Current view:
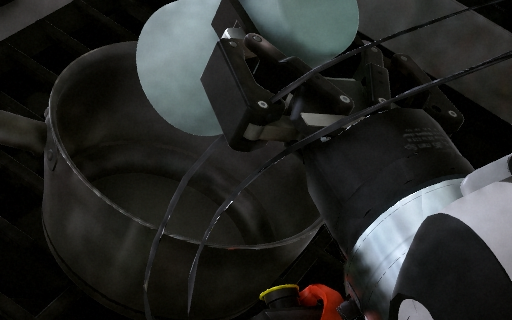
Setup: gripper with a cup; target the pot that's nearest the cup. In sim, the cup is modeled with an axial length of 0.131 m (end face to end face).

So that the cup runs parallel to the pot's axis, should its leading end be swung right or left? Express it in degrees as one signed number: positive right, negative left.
23

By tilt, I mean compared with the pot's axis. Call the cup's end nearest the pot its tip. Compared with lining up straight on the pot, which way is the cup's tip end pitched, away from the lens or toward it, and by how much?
Away from the lens, 28°

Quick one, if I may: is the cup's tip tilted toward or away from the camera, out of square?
Away

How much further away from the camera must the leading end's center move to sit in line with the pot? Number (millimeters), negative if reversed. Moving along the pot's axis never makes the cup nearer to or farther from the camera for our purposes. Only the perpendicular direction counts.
-27.4

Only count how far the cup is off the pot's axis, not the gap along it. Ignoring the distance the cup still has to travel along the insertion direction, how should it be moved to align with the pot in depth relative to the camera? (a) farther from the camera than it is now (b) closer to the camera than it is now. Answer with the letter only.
b

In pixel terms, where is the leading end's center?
[198, 68]

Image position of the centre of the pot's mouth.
[200, 135]

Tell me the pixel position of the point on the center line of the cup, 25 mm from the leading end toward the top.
[219, 57]

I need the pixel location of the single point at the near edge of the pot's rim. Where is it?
[164, 229]

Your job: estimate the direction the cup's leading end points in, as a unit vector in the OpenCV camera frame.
[-0.55, 0.19, 0.81]

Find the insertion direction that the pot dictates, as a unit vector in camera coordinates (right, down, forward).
[-0.33, 0.72, 0.61]

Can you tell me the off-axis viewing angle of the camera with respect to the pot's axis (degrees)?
52

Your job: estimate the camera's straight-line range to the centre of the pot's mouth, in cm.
70.1 cm

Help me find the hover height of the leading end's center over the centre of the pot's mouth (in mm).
28.7

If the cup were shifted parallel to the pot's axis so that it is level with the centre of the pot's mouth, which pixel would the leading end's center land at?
[185, 102]
